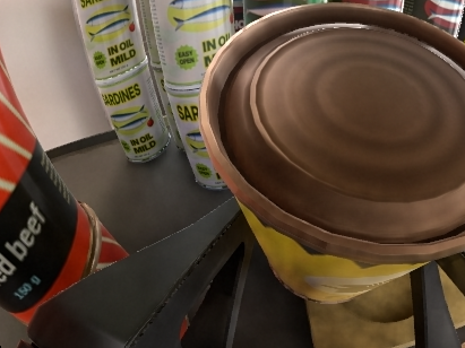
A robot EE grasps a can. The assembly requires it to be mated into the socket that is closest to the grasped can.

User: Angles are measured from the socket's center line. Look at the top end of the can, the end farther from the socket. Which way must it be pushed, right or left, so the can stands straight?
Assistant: Left
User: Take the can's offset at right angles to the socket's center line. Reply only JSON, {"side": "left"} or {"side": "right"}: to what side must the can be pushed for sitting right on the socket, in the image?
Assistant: {"side": "right"}
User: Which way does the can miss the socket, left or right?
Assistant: left
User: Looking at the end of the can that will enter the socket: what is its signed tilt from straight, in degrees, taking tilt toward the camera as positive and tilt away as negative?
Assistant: -13°
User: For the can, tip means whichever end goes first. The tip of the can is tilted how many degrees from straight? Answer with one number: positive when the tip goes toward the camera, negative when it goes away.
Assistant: -13°
